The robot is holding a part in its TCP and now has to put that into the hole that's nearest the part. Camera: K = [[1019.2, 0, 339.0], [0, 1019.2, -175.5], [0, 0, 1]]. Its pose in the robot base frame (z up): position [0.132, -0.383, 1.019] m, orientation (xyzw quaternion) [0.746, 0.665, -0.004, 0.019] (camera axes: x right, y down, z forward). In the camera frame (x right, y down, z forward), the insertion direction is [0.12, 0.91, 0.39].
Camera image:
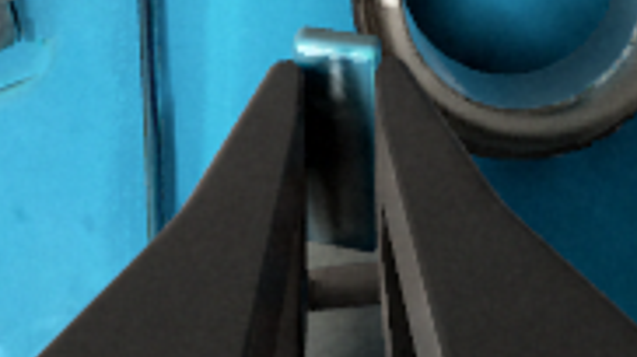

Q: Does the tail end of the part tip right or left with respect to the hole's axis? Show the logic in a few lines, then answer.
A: Leading end at (342, 237)
20 mm back along its center line: (338, 105)
If it were straight, that would be at (321, 99)
The difference has a component of 16.2 px right
At about 9.17 px/mm, that's 16.2 / 9.17 = 1.8 mm
Its tail end leans asin(1.8 / 20) = 5° that way, so its leading end points left
Answer: right

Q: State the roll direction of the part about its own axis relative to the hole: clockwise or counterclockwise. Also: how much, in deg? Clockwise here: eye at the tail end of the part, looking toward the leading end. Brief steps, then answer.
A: Across its leading end, its midline runs from (304, 230) to (380, 244)
Matched to the hole, that would run from (302, 239) to (381, 235)
So it's rolled about 17° clockwise
Answer: 17 degrees clockwise

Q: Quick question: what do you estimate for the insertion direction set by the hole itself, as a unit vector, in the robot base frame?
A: [0.93, 0.00, -0.37]

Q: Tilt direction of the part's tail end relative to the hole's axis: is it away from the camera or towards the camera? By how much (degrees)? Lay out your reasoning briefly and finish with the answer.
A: If it were straight, the part would be seen about 45° from end-on
It's seen about 42° from end-on
Its tail end leans 45 - 42 = 3° towards the camera, so its leading end points away from the camera
Answer: 3 degrees towards

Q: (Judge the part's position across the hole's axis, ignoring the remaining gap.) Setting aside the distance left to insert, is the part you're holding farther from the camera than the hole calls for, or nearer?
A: Farther

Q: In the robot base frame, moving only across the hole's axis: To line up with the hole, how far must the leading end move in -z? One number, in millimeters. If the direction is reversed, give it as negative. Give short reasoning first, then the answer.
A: Move right ≈ -0.1 mm, along [-0.04, 0.99, -0.09]
Move away from the camera ≈ -2.1 mm, along [-0.37, -0.10, -0.92]
z: -0.1 × -0.09 + -2.1 × -0.92 = 1.9 mm
Answer: -1.9

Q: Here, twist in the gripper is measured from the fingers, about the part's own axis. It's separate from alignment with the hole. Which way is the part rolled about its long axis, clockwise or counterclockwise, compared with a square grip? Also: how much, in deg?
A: 15 degrees clockwise

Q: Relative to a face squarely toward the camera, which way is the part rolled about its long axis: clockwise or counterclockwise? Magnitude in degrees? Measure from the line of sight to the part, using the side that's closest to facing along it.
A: 16 degrees clockwise

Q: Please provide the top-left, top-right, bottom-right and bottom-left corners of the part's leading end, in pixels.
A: (309, 217), (384, 231), (377, 258), (299, 243)

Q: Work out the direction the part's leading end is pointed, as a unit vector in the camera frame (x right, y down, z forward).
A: [0.02, 0.90, 0.45]

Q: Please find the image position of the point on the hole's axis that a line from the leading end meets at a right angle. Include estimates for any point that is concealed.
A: (343, 250)

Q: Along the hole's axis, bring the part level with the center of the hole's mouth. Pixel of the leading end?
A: (347, 272)
